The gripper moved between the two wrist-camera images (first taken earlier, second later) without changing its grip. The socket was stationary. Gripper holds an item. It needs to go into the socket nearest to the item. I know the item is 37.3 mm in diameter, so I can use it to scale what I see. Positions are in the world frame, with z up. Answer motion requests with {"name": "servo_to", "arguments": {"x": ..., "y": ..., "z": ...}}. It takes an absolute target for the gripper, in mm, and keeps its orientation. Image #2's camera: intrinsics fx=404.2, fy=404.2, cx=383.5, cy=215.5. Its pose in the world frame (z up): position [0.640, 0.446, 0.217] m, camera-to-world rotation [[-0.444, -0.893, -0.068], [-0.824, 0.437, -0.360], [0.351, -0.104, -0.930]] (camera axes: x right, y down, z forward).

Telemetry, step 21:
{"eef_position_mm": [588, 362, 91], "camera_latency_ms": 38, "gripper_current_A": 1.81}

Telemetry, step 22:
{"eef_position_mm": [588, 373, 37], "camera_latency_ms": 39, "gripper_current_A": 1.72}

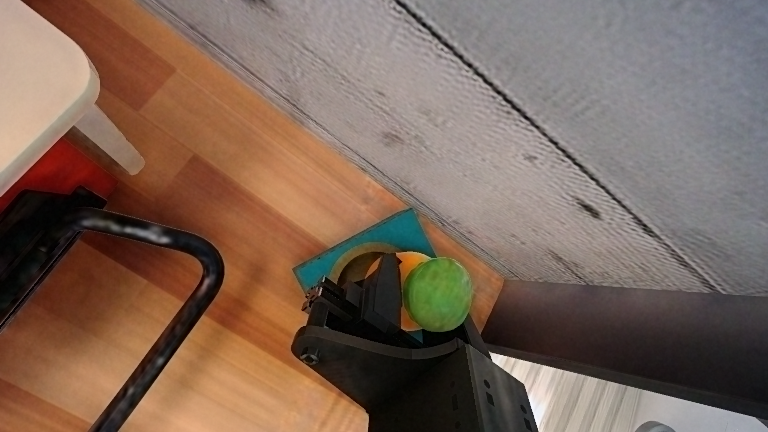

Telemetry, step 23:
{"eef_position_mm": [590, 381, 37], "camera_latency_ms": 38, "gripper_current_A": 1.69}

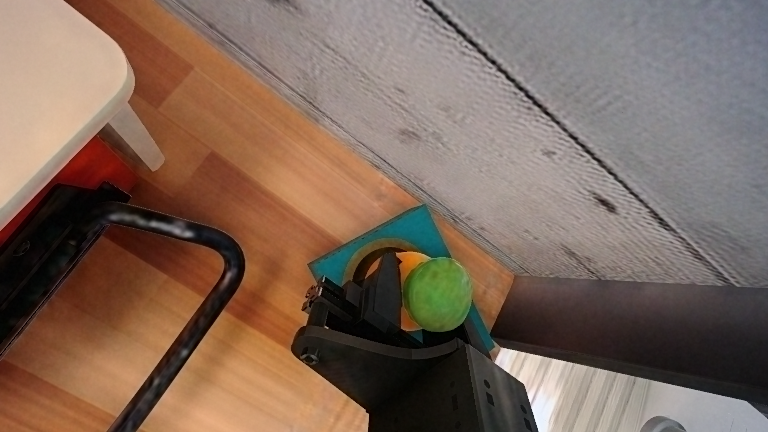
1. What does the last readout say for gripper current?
1.69 A

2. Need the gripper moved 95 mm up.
{"name": "servo_to", "arguments": {"x": 590, "y": 381, "z": 132}}

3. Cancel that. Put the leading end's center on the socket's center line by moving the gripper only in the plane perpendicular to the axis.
{"name": "servo_to", "arguments": {"x": 592, "y": 383, "z": 37}}
